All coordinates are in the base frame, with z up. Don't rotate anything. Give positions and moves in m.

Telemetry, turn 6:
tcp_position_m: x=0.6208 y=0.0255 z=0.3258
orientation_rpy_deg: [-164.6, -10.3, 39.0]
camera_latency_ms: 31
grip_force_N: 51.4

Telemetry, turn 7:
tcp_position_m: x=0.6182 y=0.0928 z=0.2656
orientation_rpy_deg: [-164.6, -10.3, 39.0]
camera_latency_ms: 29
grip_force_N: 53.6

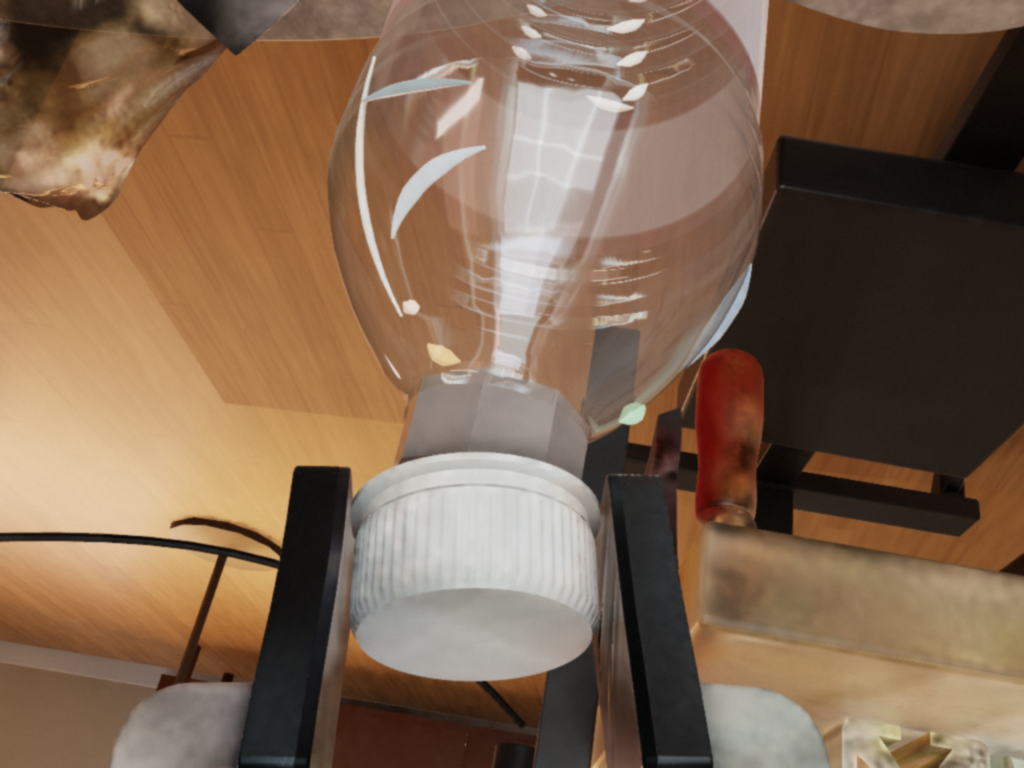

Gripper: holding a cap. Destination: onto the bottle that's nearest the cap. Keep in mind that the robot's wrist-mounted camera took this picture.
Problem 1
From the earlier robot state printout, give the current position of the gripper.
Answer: x=0.6182 y=0.0928 z=0.2656
